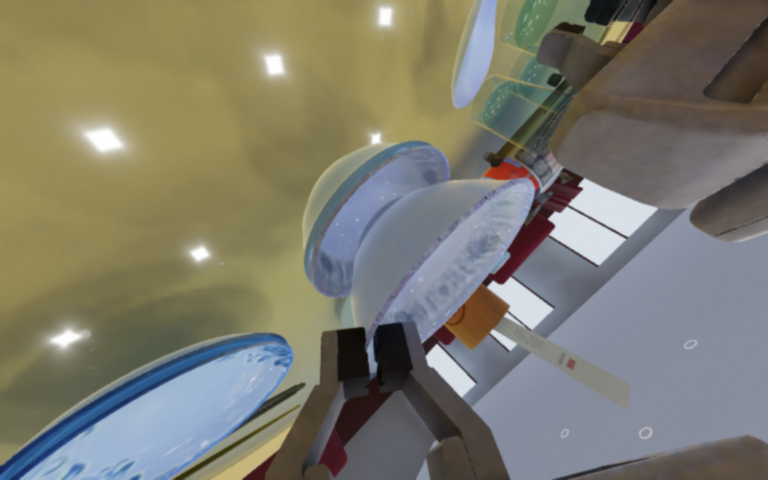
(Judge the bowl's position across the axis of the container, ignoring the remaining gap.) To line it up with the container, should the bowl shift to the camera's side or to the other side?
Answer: the other side
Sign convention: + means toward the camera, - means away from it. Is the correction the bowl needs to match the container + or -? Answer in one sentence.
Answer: The correction is -.
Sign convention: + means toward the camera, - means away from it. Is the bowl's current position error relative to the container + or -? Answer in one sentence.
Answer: The error is +.
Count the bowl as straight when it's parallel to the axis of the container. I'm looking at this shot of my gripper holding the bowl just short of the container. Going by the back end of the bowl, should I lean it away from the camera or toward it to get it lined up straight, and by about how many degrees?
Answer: Away from the camera, 6°
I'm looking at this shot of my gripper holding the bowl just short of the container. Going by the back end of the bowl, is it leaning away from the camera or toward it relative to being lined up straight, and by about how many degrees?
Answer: Toward the camera, 6°
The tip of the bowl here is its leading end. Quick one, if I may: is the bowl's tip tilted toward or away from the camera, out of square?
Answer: Away
